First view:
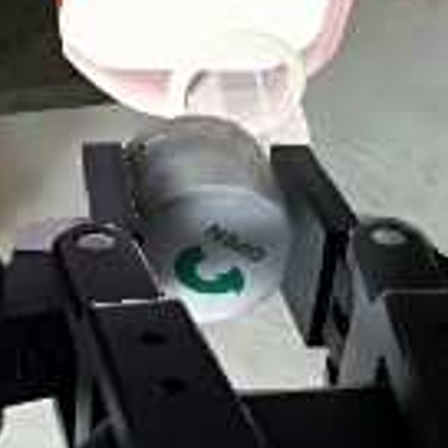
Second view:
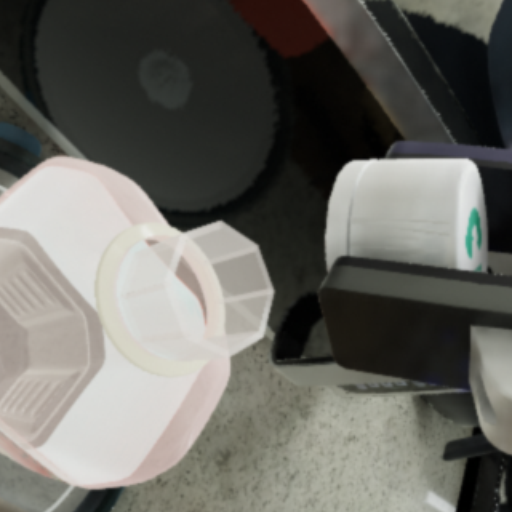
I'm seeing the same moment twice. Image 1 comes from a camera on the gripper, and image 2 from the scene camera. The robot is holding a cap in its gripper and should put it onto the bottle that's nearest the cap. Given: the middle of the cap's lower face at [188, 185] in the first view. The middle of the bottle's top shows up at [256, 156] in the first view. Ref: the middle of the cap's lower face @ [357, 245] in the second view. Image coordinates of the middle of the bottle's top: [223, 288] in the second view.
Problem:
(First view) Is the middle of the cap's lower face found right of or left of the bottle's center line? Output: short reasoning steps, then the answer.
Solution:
Leading end at [188, 185], bottle at [256, 156]
Gap along the axis ≈ 16.3 mm
Pushed straight on, it lands at [177, 123]
Its miss has a component of 70.5 px left
Scale that way ≈ 4.81 px/mm
Offset = 70.5 / 4.81 = 14.7 mm
So: left

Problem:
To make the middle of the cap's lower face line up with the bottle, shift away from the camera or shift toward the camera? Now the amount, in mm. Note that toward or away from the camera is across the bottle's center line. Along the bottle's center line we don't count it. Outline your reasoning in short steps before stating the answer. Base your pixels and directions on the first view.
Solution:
The first view: leading end at [188, 185], bottle at [256, 156]
The second view: leading end at [357, 245], bottle at [223, 288]
Let g be the gap along the axis, d the offset away from the first view's camera, and s the offset to the right in the first view
s ≈ -14.6 mm
In the first view it looks 2.2 mm out along the axis: 0.76 g + 0.64 d + 0.03 s = 2.2
In the second view it looks 26.5 mm out along the axis: 0.63 g - 0.61 d - 0.47 s = 26.5
Solving: g = 16.4 mm, d = -15.3 mm
So: away, 15.3 mm

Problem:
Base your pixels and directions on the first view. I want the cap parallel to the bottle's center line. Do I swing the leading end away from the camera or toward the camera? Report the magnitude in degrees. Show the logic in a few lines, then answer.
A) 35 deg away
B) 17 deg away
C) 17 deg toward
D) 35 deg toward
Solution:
If it were straight, the cap would be seen about 51° from end-on
It's seen about 34° from end-on
Its rear end leans 51 - 34 = 17° toward the camera, so its leading end points away from the camera
So: C

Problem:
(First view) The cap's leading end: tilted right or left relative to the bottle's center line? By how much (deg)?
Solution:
left, 3 deg
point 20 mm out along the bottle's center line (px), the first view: [274, 230]
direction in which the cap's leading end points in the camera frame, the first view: [0.00, -0.48, 0.88]
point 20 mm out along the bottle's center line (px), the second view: [302, 270]
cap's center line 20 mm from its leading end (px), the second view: [460, 245]
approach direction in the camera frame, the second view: [-0.76, 0.18, 0.62]
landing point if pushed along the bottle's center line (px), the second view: [296, 260]
